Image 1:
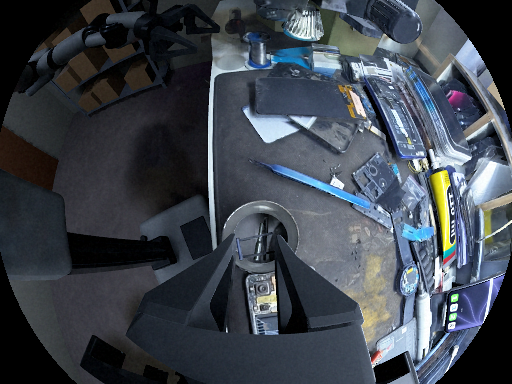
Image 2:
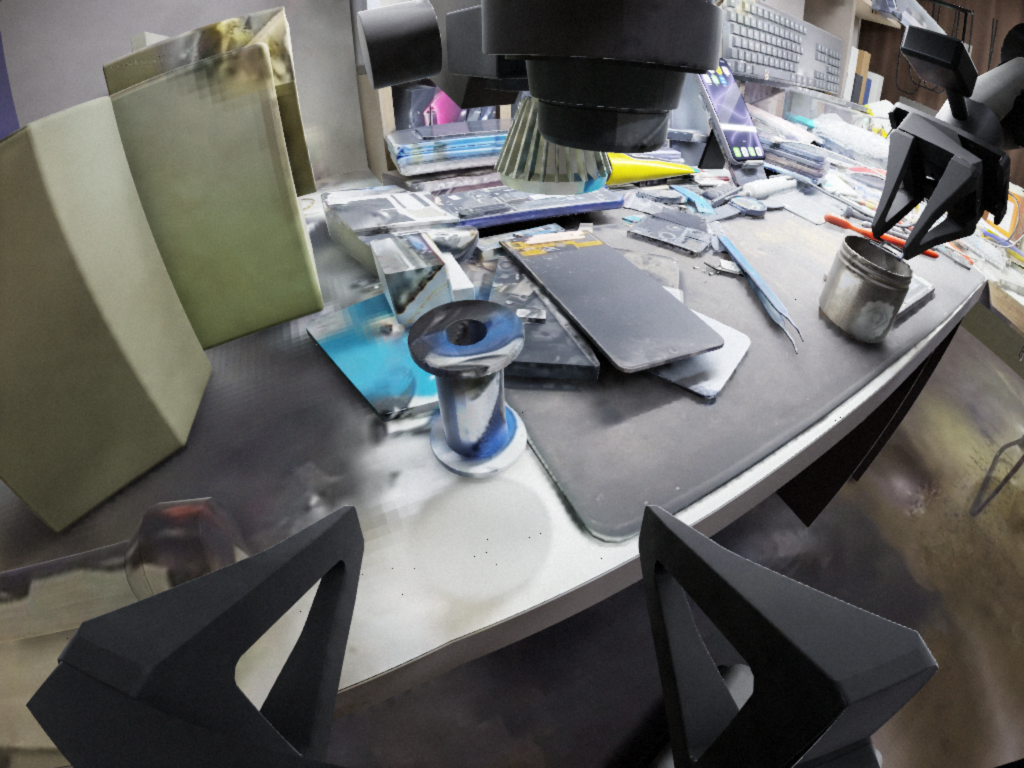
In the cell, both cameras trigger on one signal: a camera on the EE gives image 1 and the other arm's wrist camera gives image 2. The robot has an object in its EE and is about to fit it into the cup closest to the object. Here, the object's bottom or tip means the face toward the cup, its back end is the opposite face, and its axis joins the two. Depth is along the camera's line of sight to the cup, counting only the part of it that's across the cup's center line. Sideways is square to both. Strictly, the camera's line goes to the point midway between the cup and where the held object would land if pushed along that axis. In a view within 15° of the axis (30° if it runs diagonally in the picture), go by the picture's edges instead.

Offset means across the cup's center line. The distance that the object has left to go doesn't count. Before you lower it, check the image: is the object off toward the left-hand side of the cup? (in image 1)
Yes
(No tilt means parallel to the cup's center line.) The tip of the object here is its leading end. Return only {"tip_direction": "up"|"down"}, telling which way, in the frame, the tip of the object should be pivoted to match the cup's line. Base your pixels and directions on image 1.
{"tip_direction": "up"}
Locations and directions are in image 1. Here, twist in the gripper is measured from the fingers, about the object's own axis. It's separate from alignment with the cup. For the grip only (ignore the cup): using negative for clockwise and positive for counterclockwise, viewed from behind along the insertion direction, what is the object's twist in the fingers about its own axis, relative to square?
13°
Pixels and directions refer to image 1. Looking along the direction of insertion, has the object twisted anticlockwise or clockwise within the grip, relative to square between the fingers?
anticlockwise
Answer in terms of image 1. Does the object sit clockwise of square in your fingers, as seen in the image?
No
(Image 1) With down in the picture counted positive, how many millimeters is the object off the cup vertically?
6.3 mm
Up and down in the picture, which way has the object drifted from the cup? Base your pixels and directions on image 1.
Down
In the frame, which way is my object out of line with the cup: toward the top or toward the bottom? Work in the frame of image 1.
bottom
